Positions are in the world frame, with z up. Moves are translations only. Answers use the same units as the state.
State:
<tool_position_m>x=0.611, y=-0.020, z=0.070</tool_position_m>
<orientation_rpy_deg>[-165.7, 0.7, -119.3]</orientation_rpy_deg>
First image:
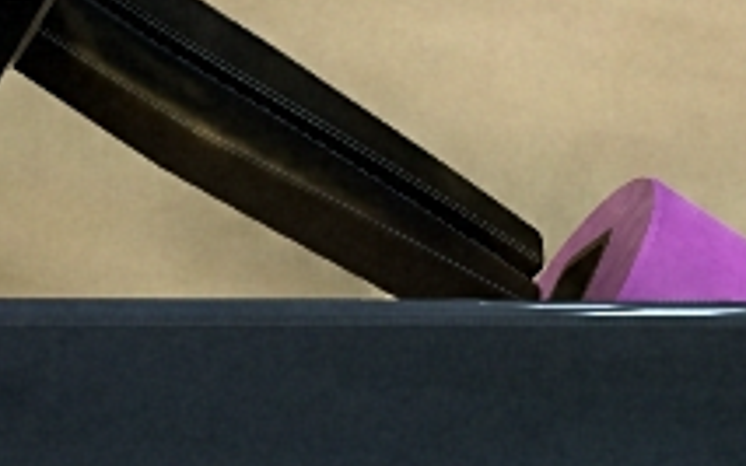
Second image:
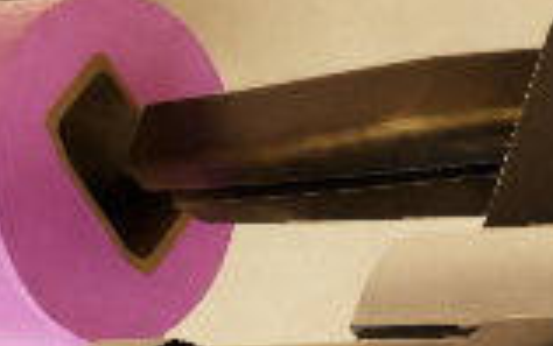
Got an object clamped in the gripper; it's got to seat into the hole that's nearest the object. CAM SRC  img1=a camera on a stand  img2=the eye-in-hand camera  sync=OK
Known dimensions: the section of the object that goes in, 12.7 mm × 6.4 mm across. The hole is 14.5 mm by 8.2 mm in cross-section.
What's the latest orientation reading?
[-165.7, 0.7, -119.3]

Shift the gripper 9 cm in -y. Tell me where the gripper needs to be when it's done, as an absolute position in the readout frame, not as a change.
x=0.611, y=-0.110, z=0.070
